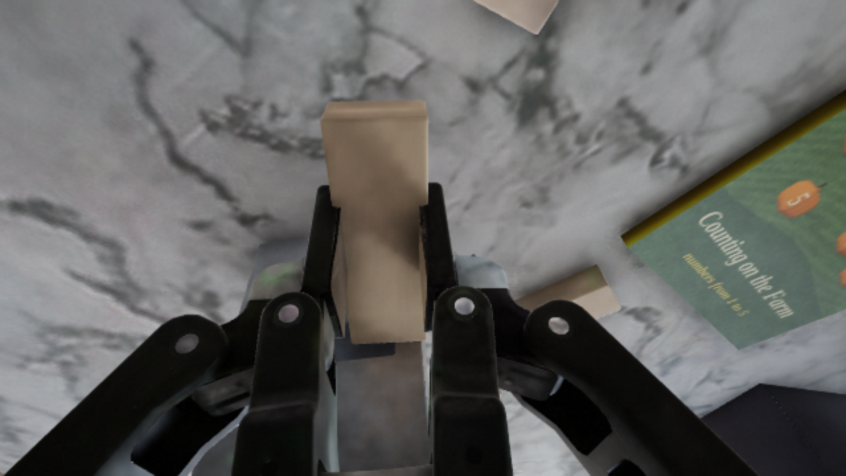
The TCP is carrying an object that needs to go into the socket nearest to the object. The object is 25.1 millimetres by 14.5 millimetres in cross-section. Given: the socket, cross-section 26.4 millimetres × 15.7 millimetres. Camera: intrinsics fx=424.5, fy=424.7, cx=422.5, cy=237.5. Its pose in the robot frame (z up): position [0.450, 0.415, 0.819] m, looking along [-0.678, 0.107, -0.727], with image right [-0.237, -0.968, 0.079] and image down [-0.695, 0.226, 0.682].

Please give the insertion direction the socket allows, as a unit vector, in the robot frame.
[-0.99, 0.16, 0.00]
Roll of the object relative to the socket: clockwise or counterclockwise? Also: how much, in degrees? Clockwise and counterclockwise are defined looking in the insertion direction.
0 deg
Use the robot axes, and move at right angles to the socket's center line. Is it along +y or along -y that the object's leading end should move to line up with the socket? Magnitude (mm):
12.0 mm +y
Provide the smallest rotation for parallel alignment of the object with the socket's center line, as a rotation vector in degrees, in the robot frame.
[-1, -9, 5]
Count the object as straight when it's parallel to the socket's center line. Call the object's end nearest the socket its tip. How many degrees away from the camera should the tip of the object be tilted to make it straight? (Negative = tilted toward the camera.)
8°
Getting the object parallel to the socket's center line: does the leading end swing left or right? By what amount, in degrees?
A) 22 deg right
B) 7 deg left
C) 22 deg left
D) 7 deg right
D
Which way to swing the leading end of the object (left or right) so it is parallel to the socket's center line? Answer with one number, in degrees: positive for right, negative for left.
+7
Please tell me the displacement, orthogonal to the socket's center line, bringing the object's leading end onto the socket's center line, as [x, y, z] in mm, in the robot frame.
[1.9, 12.0, 0.2]
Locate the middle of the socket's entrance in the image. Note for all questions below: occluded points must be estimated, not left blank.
(357, 339)
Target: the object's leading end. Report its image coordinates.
(389, 327)
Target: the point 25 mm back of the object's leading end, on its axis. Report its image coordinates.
(386, 270)
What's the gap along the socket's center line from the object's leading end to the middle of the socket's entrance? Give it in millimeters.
4.6 mm
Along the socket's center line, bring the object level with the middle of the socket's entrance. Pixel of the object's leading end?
(391, 335)
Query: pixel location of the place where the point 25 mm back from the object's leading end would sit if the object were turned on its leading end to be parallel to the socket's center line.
(378, 279)
